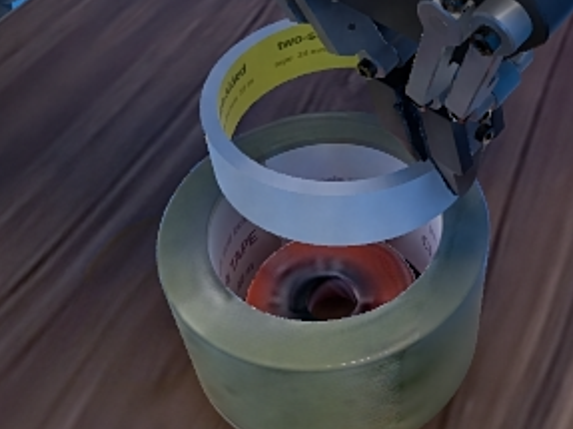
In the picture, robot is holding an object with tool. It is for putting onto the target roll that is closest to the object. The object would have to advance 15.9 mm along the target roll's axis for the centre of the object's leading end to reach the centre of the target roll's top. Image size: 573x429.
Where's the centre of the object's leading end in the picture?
(347, 140)
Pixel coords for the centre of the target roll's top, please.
(325, 218)
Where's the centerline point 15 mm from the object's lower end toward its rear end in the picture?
(344, 109)
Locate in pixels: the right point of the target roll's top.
(485, 201)
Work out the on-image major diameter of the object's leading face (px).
266
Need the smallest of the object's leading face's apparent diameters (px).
186
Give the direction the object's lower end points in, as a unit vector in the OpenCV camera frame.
[-0.01, 0.72, 0.69]
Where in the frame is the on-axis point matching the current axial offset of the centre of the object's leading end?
(322, 188)
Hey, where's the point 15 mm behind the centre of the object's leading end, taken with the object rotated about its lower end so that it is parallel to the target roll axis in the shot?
(344, 109)
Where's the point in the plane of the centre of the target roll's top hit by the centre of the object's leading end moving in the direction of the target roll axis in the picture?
(349, 170)
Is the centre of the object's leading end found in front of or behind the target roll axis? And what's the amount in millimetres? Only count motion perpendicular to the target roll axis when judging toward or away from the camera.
22 mm behind
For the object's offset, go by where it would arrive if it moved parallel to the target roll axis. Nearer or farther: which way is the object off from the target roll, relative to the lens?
Farther
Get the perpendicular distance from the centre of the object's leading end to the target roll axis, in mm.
24
